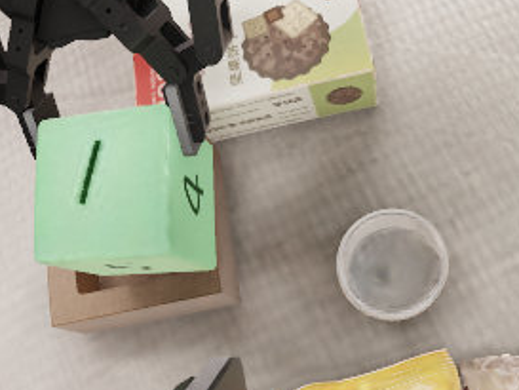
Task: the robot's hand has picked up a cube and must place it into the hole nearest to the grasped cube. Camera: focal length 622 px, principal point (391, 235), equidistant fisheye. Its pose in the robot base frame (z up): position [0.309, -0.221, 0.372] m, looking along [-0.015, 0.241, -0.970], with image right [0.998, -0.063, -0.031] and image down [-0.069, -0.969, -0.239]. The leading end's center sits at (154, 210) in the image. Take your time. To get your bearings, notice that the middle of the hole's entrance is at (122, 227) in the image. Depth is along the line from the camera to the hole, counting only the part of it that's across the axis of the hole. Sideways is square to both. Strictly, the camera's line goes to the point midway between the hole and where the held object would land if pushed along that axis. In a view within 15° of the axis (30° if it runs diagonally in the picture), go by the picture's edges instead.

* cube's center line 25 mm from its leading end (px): (136, 201)
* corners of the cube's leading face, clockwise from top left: (100, 156), (216, 144), (216, 269), (97, 275)
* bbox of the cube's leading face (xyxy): [97, 144, 216, 275]
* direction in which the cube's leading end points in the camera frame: [0.03, 0.14, 0.99]
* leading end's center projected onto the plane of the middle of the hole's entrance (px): (169, 221)

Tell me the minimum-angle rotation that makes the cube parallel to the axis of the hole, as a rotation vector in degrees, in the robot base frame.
[-6, 0, 0]

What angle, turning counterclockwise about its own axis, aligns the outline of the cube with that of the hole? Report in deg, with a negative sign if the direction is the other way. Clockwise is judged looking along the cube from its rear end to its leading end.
9

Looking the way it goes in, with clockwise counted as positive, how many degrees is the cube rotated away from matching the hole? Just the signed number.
+9

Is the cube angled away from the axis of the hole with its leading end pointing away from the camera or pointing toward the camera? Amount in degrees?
away, 3°

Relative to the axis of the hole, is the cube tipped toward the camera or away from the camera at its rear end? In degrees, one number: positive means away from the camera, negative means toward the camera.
-3

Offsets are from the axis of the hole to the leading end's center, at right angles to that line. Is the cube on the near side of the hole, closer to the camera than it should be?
Yes

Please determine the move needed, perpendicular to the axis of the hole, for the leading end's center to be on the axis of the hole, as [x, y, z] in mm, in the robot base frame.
[-31.1, -1.3, 0.0]

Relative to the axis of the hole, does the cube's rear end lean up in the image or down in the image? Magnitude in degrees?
down, 5°
